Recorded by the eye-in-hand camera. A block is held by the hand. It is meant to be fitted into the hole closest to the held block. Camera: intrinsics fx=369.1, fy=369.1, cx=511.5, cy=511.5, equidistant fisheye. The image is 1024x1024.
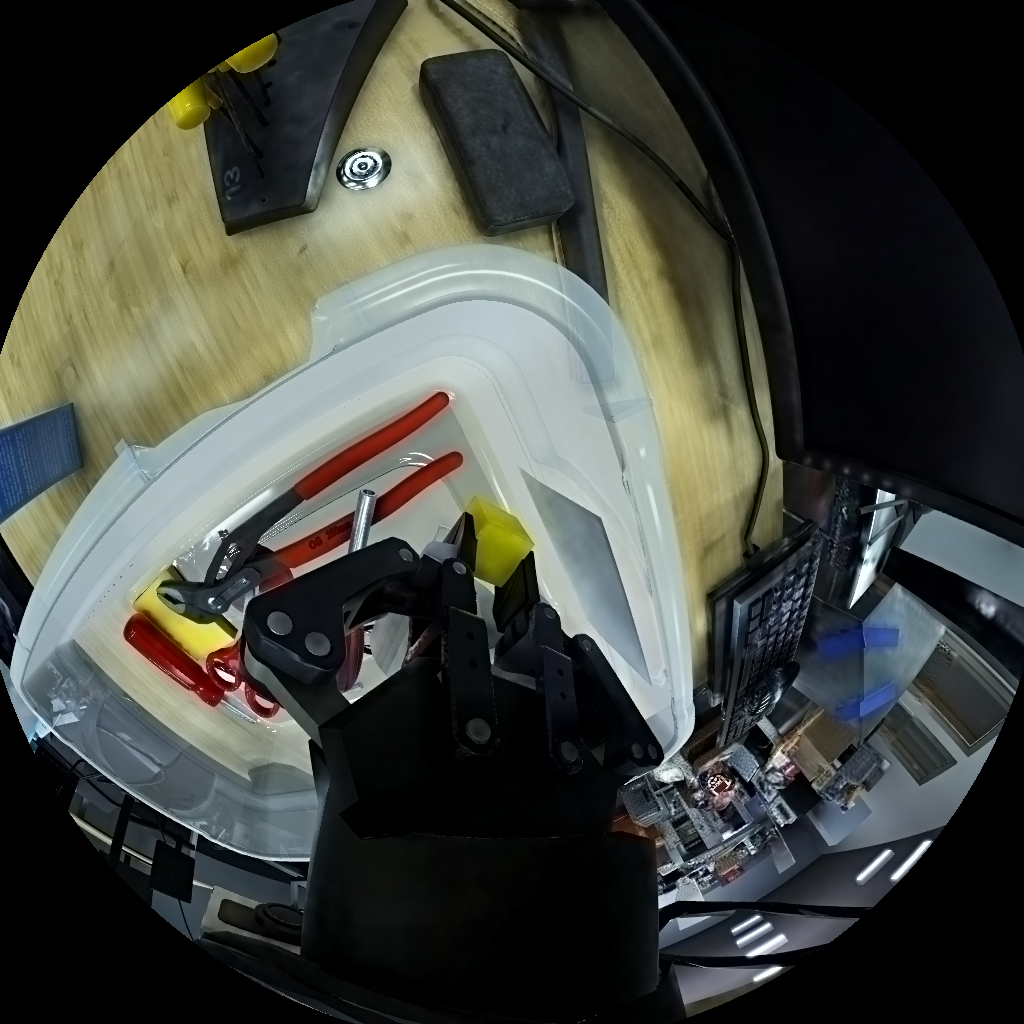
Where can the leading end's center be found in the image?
(472, 562)
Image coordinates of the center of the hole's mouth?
(454, 601)
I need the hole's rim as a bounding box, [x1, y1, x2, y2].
[427, 575, 483, 628]
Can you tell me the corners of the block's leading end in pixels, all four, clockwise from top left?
(445, 537), (488, 557), (502, 588), (454, 569)
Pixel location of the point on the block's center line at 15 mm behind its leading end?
(491, 537)
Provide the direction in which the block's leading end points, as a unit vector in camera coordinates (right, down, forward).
[-0.57, 0.79, 0.22]
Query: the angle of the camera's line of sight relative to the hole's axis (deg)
57.7
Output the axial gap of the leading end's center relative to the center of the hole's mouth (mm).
18
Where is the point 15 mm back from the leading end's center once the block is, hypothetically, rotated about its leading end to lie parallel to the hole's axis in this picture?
(487, 535)
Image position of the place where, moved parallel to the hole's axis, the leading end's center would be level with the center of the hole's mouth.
(456, 592)
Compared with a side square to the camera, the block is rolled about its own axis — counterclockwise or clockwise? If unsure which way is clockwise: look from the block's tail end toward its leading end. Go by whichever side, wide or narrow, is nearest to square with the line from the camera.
counterclockwise
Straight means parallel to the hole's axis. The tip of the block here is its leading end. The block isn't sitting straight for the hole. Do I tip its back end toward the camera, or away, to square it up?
Toward
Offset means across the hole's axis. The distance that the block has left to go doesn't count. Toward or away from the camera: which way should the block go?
Toward the camera
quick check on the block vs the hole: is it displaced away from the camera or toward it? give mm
away from the camera, 8 mm
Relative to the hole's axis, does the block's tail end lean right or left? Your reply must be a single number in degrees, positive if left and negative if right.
-6.2
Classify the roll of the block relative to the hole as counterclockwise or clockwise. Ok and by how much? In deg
7.0° counterclockwise
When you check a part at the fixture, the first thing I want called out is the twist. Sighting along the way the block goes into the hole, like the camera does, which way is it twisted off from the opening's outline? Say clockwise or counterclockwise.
counterclockwise
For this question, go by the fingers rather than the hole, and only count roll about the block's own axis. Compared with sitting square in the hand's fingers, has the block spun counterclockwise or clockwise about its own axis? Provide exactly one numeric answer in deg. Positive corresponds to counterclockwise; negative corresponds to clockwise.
10.5
